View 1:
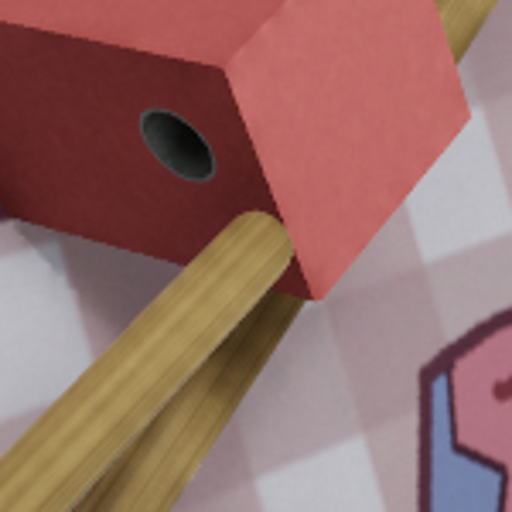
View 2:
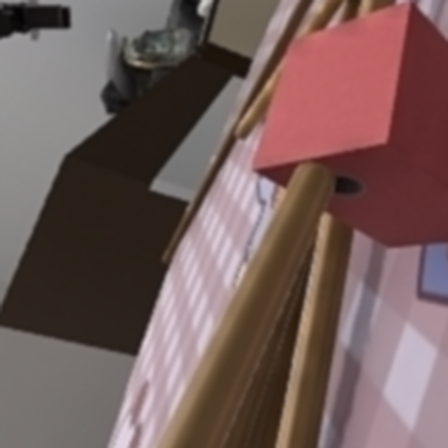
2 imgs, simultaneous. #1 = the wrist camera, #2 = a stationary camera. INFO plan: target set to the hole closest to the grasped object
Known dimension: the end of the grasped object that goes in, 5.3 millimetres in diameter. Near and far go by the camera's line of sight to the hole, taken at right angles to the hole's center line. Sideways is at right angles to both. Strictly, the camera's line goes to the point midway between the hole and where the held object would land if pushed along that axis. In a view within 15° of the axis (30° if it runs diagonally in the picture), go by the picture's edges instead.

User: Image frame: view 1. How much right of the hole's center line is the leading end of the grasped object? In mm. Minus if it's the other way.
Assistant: +9.4
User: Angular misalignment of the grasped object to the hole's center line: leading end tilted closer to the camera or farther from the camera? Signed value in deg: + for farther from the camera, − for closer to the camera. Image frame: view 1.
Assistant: +11
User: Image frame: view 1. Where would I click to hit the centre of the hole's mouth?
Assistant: (177, 145)
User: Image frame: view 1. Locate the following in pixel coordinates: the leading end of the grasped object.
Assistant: (269, 234)
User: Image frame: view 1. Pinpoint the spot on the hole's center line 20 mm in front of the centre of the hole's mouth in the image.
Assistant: (5, 330)
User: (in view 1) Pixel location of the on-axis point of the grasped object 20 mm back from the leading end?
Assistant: (112, 401)
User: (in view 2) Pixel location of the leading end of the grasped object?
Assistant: (319, 169)
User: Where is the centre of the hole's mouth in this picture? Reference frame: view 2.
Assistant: (340, 185)
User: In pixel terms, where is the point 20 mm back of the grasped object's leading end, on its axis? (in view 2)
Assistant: (238, 342)
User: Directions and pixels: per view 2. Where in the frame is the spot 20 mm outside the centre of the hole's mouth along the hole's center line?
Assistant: (306, 345)
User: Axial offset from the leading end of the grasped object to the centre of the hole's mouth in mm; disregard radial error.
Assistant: 2.3 mm
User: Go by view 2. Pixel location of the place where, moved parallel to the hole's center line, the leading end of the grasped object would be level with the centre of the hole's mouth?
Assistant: (323, 152)
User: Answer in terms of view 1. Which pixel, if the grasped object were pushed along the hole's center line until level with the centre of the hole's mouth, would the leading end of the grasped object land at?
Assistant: (287, 213)
